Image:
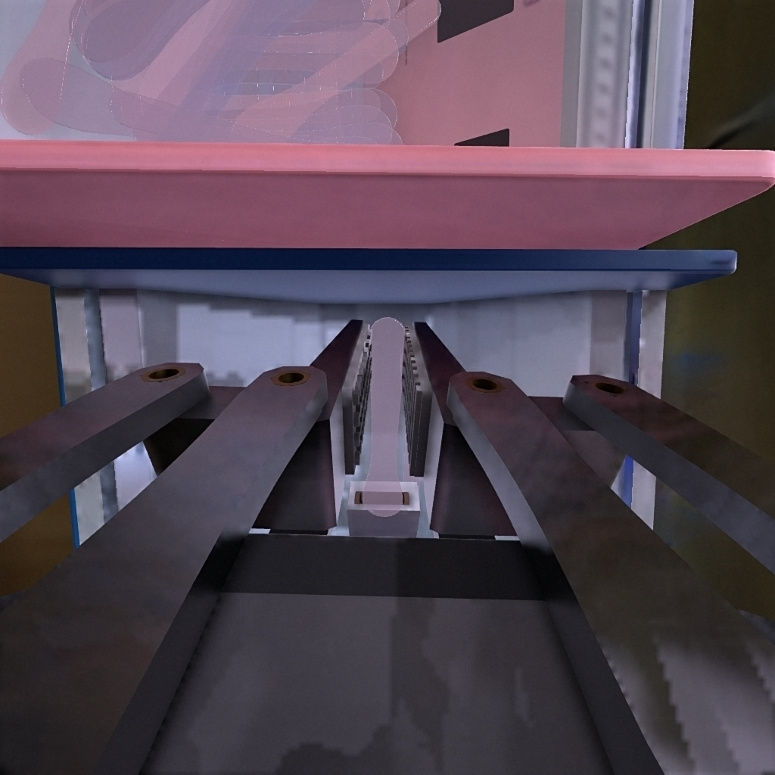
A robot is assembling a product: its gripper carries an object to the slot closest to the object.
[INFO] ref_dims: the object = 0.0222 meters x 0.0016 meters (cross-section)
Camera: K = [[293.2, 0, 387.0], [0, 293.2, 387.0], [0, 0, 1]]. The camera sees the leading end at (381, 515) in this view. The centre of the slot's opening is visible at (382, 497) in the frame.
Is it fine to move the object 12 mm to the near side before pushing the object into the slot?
Not yet. That move goes the wrong way. Twist the object 6° counterclockwise, as seen from its rear end. Move the object 12 mm to the far side. Then guide it straight in.

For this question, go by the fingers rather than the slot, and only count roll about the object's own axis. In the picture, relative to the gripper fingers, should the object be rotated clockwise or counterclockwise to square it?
It should be rotated counterclockwise.

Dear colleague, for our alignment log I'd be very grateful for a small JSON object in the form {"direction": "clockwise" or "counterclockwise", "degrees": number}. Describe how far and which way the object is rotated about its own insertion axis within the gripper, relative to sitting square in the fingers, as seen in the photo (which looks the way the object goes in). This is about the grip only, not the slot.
{"direction": "clockwise", "degrees": 5}

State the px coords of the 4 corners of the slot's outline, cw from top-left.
(359, 492), (404, 493), (404, 503), (359, 503)

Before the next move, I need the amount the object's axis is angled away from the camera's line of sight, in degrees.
30°

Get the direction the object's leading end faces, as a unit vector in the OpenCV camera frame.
[-0.03, 0.81, 0.59]

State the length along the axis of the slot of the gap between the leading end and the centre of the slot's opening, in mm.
1 mm

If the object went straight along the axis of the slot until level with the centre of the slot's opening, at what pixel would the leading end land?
(381, 517)
